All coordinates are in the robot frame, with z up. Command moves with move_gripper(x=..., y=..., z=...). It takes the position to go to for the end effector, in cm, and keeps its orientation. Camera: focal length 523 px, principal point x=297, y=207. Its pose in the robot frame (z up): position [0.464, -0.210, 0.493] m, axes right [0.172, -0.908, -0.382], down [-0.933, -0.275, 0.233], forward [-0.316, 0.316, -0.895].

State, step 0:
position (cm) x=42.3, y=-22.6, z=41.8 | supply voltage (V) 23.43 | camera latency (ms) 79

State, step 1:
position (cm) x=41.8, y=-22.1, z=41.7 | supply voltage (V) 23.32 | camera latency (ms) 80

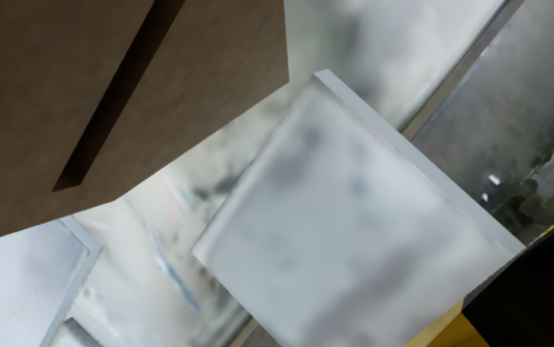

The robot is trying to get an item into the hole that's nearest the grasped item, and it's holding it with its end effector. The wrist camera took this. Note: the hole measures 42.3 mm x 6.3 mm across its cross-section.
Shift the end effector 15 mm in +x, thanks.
move_gripper(x=43.3, y=-22.1, z=41.7)

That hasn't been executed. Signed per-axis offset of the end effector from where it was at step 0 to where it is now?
x=-0.5, y=0.5, z=-0.1

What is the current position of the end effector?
x=41.8, y=-22.1, z=41.7
